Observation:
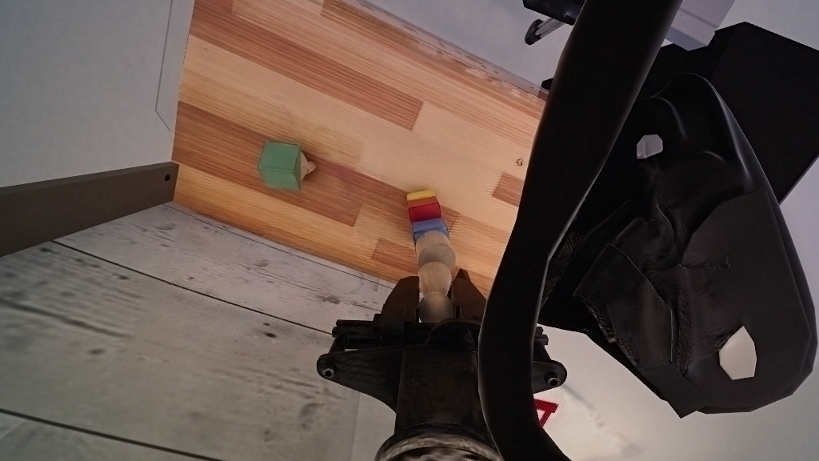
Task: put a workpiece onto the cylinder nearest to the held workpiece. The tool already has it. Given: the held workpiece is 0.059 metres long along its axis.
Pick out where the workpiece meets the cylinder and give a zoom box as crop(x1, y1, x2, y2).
crop(360, 230, 530, 400)
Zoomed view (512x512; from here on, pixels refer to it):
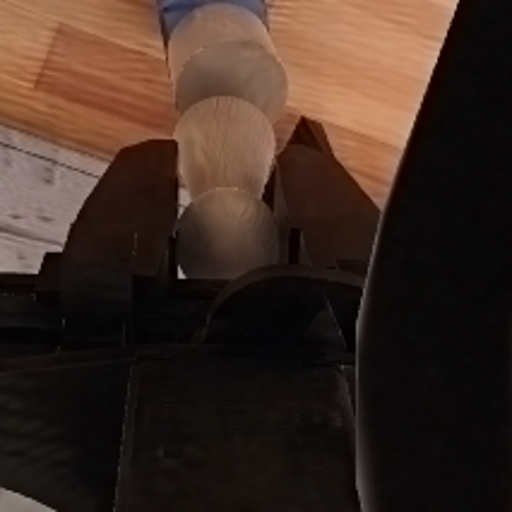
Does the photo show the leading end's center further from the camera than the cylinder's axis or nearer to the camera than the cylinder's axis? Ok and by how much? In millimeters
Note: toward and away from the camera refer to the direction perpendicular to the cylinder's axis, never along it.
further, 5 mm
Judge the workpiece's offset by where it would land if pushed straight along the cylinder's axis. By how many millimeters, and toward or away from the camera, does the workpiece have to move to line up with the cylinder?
5 mm toward the camera.
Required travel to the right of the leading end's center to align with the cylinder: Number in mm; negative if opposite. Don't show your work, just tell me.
5
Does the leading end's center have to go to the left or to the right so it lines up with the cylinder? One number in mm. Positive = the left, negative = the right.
-5
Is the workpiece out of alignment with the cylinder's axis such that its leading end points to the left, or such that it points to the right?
right
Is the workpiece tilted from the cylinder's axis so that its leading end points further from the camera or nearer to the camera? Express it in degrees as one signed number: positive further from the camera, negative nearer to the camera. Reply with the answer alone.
7
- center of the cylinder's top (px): [231, 93]
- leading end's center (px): [223, 143]
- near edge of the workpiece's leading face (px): [211, 96]
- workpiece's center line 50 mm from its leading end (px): [227, 244]
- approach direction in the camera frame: [-0.04, -0.32, 0.95]
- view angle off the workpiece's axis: 22°
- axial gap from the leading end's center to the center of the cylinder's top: 16 mm
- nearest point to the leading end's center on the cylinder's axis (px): [239, 121]
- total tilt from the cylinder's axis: 8°
